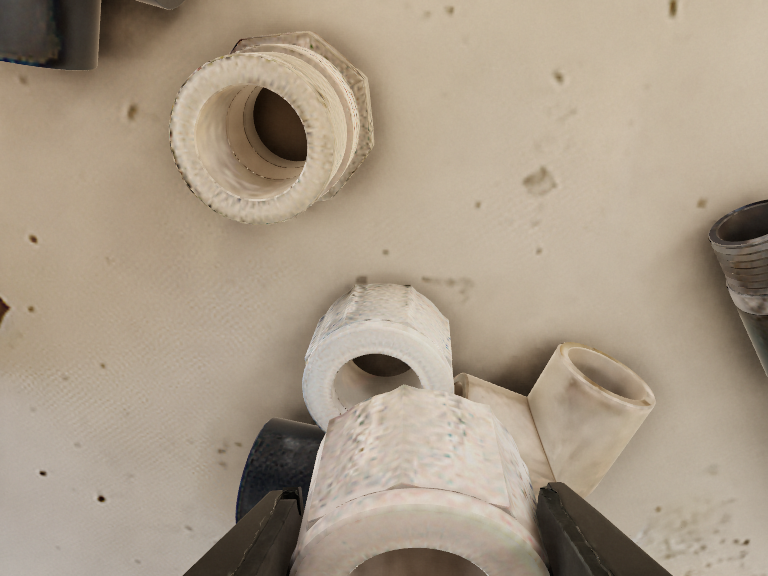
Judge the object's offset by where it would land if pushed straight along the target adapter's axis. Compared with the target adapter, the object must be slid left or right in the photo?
Left
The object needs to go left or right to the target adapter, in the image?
Left
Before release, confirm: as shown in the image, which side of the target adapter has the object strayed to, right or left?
Right
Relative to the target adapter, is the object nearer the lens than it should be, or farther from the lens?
Nearer
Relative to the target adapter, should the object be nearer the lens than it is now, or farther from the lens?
Farther
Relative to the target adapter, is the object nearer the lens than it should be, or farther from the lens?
Nearer
